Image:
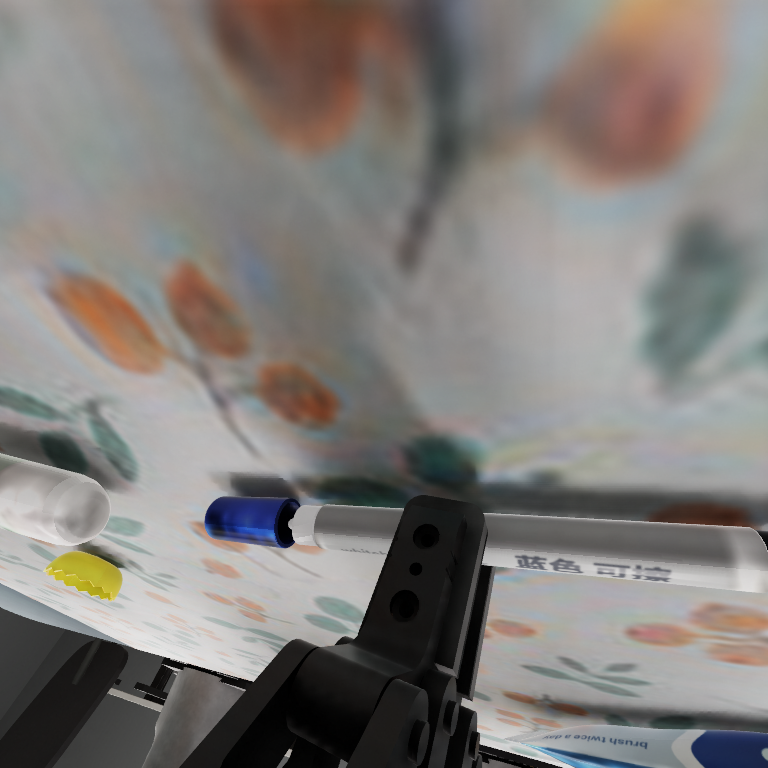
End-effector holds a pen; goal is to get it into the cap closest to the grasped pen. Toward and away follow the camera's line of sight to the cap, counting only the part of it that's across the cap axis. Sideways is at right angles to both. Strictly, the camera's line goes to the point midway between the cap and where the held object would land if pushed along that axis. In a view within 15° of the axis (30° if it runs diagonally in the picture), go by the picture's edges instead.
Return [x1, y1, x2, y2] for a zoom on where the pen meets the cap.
[230, 460, 410, 640]
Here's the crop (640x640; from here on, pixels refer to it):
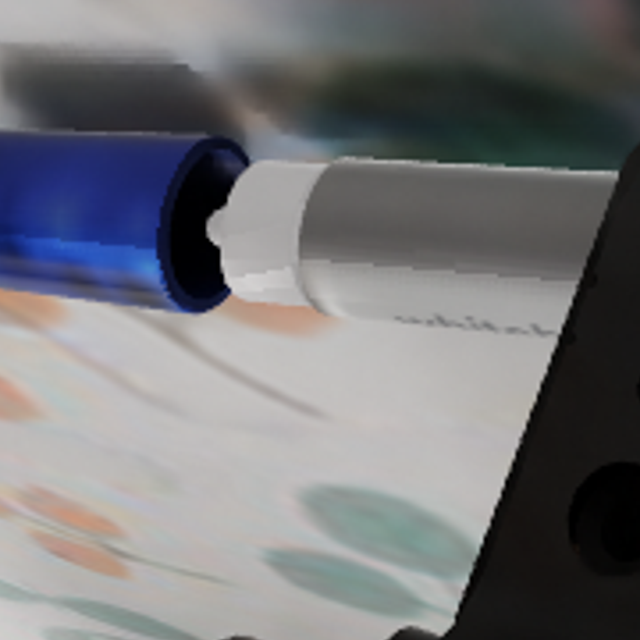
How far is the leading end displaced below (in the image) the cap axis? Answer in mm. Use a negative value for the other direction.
0.3
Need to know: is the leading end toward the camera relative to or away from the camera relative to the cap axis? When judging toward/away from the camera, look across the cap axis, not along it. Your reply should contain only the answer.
toward
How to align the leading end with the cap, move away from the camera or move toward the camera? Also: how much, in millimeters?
away, 1.7 mm
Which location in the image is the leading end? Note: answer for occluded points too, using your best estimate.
(210, 226)
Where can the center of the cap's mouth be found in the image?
(213, 223)
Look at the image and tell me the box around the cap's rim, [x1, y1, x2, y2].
[169, 149, 253, 299]
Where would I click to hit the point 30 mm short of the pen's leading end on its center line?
(500, 248)
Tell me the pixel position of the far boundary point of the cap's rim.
(252, 226)
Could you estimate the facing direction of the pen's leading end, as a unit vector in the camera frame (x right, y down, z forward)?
[-0.93, 0.06, 0.36]
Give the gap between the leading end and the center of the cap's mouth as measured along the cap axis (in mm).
0.9 mm
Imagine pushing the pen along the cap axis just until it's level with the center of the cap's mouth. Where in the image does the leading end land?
(202, 225)
